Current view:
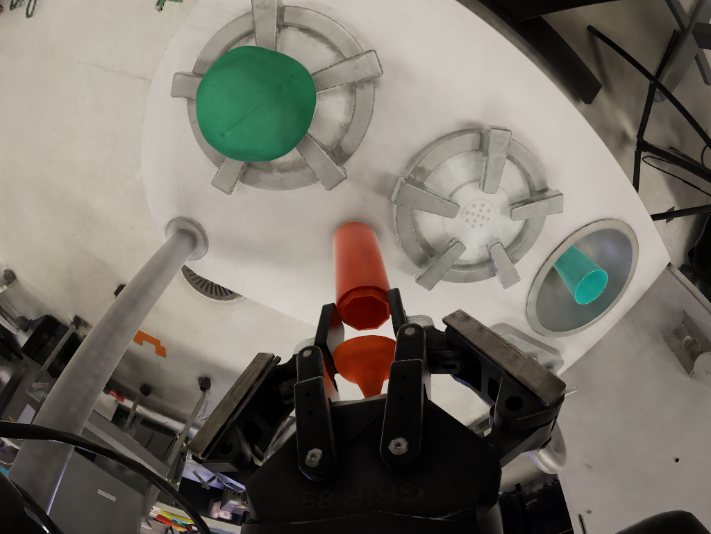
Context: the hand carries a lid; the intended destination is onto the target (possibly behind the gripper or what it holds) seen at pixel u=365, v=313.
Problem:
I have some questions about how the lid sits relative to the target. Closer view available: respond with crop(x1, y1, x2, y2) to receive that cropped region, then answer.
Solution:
crop(280, 290, 440, 450)
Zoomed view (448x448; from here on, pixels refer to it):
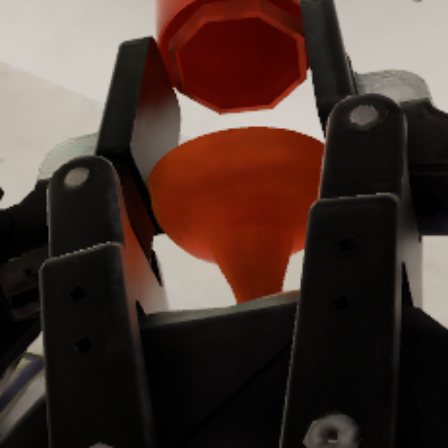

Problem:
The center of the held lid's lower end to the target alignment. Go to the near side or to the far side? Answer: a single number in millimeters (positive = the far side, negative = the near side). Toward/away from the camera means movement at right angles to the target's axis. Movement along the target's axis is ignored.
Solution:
-0.8
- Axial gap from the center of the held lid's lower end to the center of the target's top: 30.6 mm
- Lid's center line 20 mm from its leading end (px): (251, 281)
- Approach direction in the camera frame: [0.00, -0.56, 0.83]
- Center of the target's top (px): (239, 65)
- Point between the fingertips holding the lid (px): (235, 54)

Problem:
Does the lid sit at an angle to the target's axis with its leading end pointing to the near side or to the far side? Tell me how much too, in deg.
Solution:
Near side, 6 degrees

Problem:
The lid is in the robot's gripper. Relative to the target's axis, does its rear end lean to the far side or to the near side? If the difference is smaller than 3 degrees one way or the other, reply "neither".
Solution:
Far side

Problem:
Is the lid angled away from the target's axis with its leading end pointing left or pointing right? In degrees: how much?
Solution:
Left, 1 degree
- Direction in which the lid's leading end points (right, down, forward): [-0.04, -0.64, 0.77]
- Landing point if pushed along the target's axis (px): (240, 68)
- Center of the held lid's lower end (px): (244, 183)
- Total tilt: 6 degrees
